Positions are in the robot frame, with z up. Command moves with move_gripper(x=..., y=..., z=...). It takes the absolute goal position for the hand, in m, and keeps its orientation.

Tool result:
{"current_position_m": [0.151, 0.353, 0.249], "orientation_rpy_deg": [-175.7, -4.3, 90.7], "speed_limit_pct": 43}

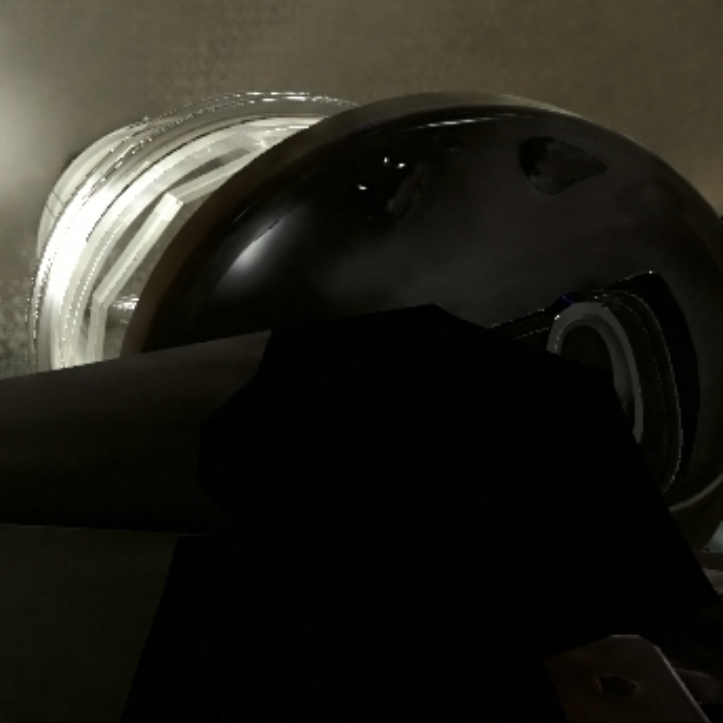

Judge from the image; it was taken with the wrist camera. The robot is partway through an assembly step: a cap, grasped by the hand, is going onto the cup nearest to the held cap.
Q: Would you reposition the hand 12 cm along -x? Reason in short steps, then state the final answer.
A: Now at [0.151, 0.353, 0.249]
Move by [-0.120, 0.000, 0.000]
x: 0.151 - 0.120 = 0.031
y: 0.353 + 0.000 = 0.353
z: 0.249 + 0.000 = 0.249
Final answer: move_gripper(x=0.031, y=0.353, z=0.249)
